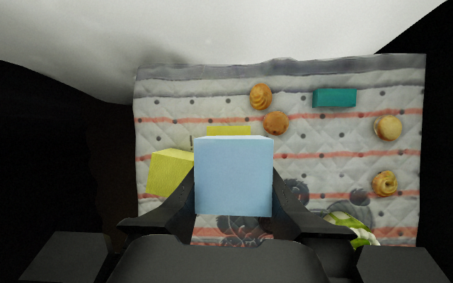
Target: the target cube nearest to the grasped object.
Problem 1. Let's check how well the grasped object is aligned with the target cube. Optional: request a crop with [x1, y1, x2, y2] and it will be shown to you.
[190, 90, 290, 190]
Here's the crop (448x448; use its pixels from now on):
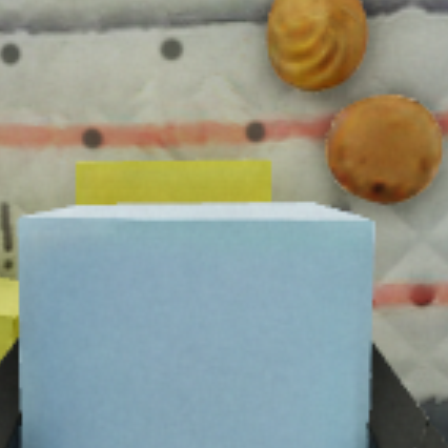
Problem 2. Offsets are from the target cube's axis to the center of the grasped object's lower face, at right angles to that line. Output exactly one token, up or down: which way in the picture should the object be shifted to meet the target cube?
up
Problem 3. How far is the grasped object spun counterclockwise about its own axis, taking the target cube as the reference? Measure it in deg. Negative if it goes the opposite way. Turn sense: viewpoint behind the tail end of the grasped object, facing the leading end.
0
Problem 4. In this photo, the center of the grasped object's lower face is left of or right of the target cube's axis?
right
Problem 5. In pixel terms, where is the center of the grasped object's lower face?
(195, 319)
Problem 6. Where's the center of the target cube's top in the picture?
(172, 257)
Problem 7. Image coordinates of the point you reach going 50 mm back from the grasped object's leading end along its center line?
(193, 378)
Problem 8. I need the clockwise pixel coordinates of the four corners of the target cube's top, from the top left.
(73, 159), (272, 158), (271, 354), (75, 352)
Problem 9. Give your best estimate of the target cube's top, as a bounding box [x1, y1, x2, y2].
[73, 158, 272, 354]
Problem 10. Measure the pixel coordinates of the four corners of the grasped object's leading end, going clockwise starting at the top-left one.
(76, 203), (315, 203), (311, 435), (80, 431)
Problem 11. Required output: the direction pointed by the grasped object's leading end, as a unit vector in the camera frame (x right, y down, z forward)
[0.05, -0.08, 1.00]
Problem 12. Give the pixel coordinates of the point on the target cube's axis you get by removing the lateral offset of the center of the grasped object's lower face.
(167, 269)
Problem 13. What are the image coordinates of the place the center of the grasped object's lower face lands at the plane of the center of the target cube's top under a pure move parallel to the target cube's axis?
(195, 298)
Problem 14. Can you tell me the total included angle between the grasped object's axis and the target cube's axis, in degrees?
1°
